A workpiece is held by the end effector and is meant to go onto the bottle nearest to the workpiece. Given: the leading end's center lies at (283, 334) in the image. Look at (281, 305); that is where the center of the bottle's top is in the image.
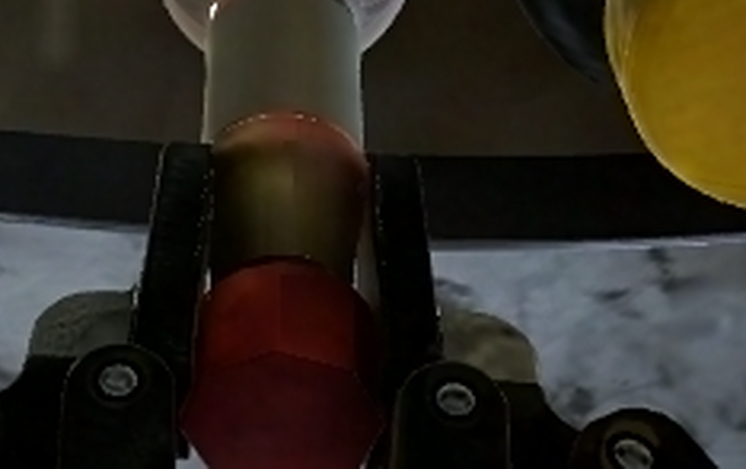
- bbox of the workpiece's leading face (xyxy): [190, 263, 375, 400]
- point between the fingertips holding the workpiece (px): (287, 194)
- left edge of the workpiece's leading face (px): (189, 333)
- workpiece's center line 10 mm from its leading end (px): (282, 395)
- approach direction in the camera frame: [0.00, -0.54, 0.84]
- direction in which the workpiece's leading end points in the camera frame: [0.01, -0.48, 0.88]
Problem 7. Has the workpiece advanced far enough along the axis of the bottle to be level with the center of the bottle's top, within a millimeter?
no
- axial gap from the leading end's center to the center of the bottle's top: 5.0 mm
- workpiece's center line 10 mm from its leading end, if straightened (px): (283, 399)
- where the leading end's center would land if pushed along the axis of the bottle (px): (283, 304)
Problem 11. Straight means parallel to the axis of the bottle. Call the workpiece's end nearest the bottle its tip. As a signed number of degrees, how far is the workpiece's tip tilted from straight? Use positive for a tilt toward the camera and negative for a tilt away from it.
-4°
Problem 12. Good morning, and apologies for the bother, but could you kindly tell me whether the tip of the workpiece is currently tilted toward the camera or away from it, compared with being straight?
Away
